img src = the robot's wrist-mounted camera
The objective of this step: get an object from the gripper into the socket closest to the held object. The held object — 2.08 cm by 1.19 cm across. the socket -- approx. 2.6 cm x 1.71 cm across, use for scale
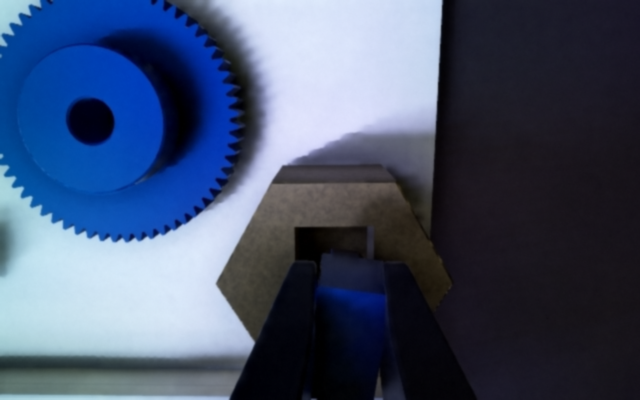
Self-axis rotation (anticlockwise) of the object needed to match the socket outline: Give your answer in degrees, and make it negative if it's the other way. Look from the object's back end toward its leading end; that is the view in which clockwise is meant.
8

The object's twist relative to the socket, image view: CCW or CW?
CW

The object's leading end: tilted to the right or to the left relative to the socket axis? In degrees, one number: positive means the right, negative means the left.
2

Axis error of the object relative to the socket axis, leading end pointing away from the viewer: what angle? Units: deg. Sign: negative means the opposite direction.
-2

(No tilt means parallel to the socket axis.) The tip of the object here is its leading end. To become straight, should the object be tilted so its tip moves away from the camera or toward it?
It should be tilted so its tip moves away from the camera.

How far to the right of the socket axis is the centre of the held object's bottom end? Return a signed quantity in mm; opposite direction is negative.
2.2

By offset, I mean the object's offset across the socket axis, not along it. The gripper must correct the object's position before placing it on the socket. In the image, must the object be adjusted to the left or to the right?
To the left
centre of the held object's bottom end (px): (344, 285)
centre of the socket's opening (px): (334, 283)
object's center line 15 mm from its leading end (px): (345, 317)
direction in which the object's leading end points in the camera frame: [0.04, -0.23, 0.97]

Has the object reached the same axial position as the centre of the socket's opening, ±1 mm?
yes
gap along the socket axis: 0.7 mm
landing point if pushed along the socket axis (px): (344, 284)
